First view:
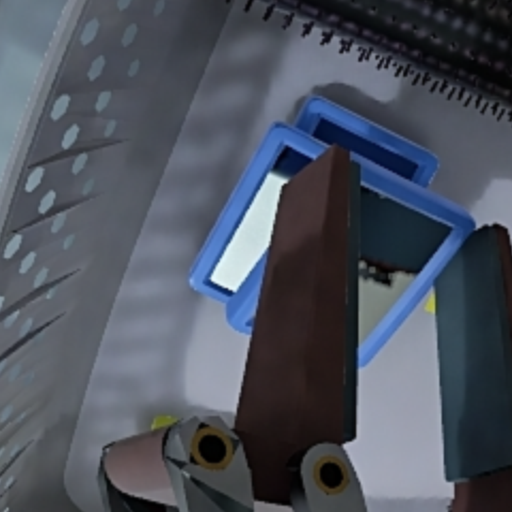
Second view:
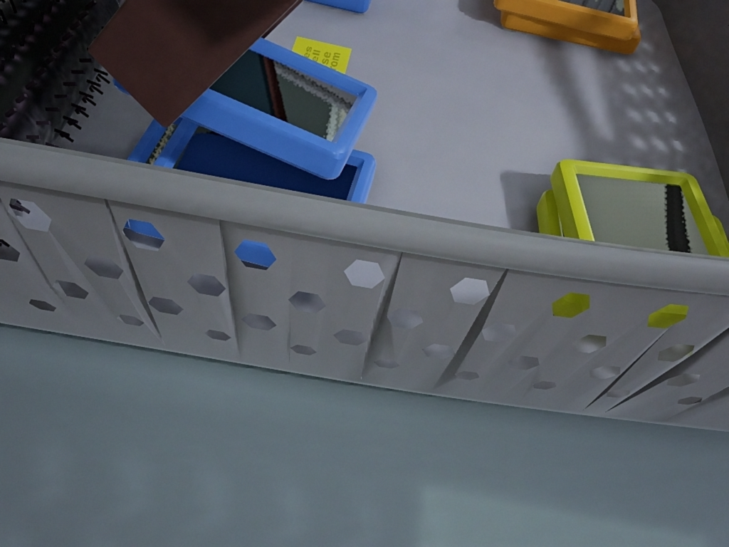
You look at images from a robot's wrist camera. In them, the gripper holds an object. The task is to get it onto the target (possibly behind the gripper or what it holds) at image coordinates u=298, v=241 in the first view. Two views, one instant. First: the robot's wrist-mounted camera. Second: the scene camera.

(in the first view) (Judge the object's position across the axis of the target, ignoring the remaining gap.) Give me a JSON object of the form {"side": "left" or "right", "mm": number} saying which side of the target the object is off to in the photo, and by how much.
{"side": "right", "mm": 10.1}

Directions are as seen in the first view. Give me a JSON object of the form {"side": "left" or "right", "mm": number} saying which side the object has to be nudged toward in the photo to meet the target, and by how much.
{"side": "left", "mm": 10.1}

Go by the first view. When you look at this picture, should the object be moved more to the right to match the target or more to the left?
left

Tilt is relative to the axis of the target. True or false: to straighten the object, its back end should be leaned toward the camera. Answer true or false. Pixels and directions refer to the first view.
true

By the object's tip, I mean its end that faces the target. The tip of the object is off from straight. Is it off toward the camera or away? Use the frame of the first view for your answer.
toward

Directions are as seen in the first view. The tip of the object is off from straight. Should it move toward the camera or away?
away

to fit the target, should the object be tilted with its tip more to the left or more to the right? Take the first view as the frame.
right

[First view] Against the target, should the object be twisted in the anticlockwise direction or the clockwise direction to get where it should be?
anticlockwise

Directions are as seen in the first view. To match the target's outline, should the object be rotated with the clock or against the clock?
against

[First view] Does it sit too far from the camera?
Yes.
